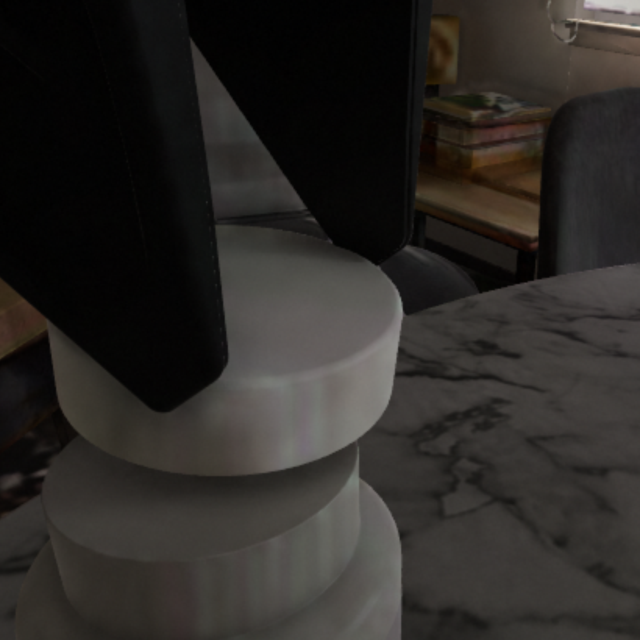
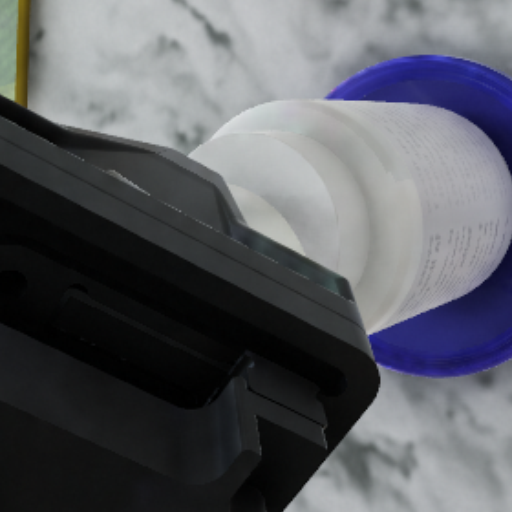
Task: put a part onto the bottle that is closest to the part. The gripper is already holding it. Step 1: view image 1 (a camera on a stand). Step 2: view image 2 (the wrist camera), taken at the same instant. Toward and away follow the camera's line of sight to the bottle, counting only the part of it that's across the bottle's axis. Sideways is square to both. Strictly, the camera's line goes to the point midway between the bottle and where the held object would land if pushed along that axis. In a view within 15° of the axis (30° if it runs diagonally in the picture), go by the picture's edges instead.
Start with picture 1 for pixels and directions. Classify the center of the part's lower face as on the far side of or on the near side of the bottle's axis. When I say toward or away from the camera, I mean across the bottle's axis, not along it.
far side
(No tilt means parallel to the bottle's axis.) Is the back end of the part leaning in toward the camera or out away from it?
toward
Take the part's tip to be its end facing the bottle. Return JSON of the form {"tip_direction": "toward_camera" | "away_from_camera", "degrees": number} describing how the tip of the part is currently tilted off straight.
{"tip_direction": "away_from_camera", "degrees": 6}
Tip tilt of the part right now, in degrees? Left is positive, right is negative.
+4°
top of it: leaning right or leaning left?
right
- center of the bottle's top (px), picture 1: (210, 456)
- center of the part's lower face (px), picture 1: (237, 374)
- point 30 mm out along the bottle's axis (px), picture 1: (182, 254)
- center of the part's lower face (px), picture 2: (212, 302)
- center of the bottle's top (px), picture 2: (245, 234)
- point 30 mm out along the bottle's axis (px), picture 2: (159, 250)
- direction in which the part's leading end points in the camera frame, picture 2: [0.58, 0.08, 0.81]
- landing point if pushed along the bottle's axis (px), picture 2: (226, 298)
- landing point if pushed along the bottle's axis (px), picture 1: (241, 404)
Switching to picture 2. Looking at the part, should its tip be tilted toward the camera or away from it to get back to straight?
away
